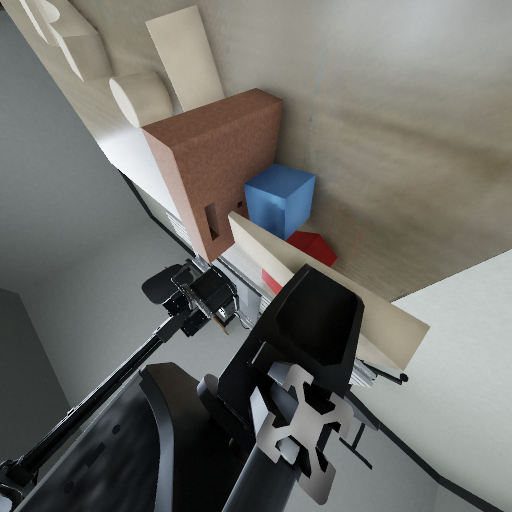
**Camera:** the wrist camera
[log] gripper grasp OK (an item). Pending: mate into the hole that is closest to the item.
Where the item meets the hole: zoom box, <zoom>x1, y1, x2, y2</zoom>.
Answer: <zoom>180, 170, 420, 410</zoom>
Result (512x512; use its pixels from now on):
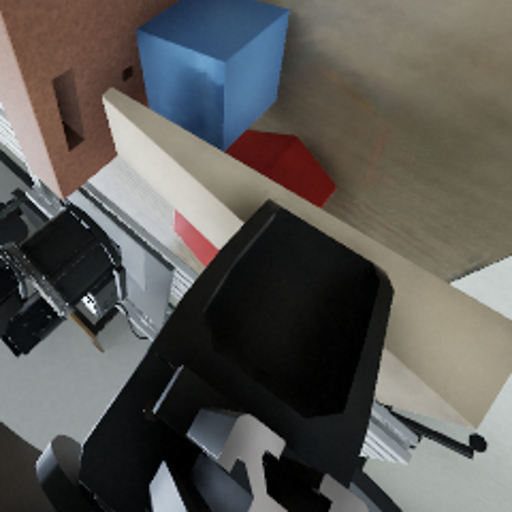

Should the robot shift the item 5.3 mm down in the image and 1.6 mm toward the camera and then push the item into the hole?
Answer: No. Turn the item 8 degrees clockwise, as seen from its tail end. Then make that move, and slide it straight in.

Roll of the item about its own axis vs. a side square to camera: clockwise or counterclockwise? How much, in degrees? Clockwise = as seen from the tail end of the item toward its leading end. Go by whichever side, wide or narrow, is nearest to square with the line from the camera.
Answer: Clockwise, 20 degrees

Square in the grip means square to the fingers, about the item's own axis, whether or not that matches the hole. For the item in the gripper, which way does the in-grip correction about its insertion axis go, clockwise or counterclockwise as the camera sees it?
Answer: clockwise

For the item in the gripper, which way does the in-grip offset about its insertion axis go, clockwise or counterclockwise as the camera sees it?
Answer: counterclockwise

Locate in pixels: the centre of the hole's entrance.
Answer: [70, 114]

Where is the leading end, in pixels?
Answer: [114, 124]

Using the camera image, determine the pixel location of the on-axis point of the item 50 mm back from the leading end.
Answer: [270, 243]

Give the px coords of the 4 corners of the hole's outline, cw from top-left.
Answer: [51, 80], [72, 66], [85, 139], [69, 152]

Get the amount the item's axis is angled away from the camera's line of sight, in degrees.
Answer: 63 degrees

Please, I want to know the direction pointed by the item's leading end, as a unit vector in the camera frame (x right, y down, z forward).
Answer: [-0.76, -0.60, 0.27]

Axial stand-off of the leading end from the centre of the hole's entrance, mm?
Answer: 11.3 mm

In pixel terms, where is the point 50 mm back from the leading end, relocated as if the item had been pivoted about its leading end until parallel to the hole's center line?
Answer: [268, 246]

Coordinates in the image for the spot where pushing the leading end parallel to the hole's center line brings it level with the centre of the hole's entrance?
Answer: [85, 101]
